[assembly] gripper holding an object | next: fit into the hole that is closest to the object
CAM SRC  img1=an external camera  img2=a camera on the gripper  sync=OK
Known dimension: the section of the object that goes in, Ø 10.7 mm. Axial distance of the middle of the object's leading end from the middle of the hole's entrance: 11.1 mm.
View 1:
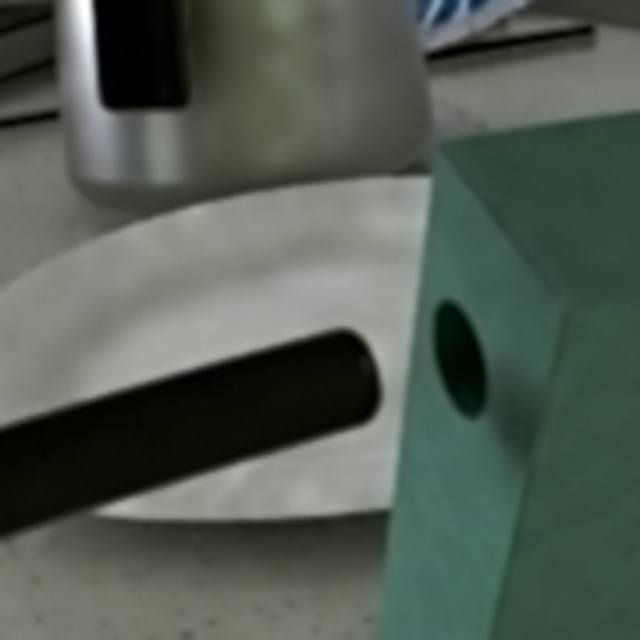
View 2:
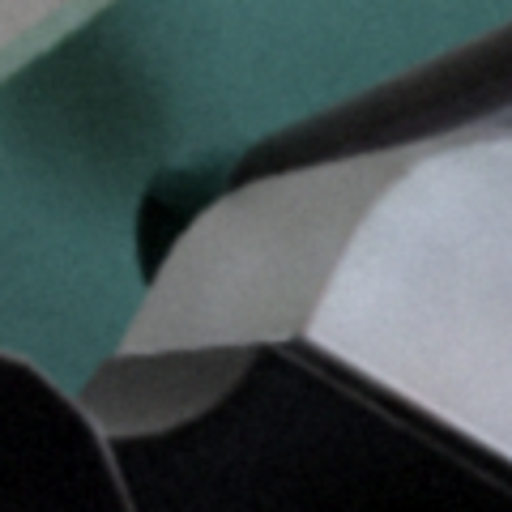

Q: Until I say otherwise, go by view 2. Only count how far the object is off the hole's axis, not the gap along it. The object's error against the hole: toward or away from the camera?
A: Toward
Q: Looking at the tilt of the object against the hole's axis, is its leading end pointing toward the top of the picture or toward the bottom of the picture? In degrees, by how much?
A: Down, 1°
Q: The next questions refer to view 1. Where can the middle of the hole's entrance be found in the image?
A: (459, 360)
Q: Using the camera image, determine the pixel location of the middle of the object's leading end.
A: (367, 372)
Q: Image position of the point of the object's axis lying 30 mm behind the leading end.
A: (87, 454)
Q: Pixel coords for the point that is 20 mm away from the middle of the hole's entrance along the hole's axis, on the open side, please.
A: (283, 405)
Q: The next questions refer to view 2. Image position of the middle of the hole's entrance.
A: (233, 243)
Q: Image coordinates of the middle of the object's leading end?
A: (290, 225)
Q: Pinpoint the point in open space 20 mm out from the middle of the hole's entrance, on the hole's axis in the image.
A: (400, 183)
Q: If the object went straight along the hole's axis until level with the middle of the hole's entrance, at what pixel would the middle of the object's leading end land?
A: (203, 256)
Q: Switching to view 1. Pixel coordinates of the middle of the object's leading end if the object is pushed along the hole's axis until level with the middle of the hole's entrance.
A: (464, 348)
